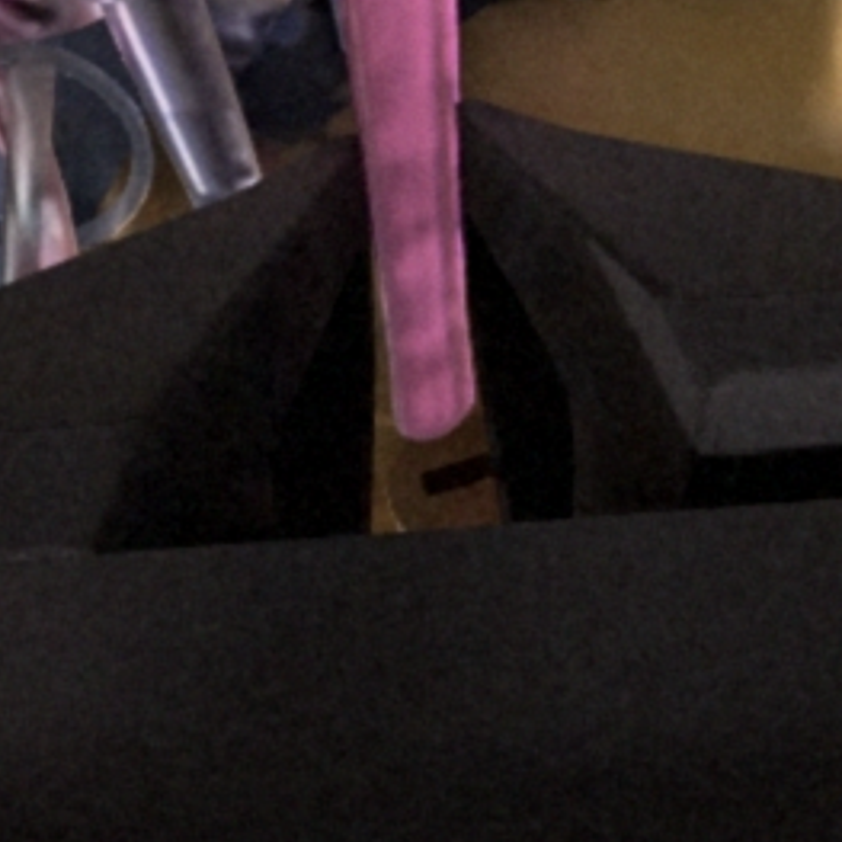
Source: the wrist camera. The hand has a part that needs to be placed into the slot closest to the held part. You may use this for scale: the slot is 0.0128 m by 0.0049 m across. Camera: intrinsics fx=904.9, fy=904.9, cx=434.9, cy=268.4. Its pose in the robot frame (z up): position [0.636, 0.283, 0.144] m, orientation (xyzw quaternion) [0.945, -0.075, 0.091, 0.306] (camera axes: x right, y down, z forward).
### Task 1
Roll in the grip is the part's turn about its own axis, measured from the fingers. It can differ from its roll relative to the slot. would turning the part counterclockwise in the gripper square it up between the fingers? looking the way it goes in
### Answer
no
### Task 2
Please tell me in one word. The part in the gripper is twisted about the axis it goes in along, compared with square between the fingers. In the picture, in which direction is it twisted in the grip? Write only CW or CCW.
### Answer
CCW
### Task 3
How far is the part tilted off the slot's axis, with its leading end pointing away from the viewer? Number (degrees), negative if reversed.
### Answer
+4
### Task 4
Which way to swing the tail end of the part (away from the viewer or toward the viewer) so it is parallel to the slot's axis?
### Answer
away
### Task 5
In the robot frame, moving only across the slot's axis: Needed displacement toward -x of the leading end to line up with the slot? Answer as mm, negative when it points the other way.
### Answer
-1.8
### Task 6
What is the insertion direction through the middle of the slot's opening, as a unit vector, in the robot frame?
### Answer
[0.16, -0.99, 0.00]
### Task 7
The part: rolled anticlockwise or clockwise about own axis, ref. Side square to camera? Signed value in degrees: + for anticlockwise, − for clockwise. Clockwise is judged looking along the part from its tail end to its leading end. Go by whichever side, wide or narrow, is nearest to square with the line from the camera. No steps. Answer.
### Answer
+22
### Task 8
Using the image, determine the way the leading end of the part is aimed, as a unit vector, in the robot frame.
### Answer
[-0.03, -1.00, -0.06]
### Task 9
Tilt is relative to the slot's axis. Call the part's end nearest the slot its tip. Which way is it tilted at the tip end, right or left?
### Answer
left
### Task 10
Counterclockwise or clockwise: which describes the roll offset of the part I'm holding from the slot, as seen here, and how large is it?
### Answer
Counterclockwise, 13°.
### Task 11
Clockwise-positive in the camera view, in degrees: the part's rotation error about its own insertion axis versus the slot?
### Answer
-13°
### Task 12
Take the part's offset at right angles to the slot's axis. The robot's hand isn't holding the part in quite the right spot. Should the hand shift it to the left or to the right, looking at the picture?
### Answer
It should shift it to the right.
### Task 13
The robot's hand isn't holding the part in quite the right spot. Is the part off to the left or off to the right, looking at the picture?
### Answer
It's off to the left.
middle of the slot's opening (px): [462, 473]
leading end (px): [434, 433]
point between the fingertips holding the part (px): [410, 168]
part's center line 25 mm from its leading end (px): [425, 298]
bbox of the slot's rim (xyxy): [418, 451, 505, 496]
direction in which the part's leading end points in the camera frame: [0.04, 0.77, 0.63]
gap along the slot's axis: 9.8 mm
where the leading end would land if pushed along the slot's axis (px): [450, 476]
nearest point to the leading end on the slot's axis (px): [446, 429]
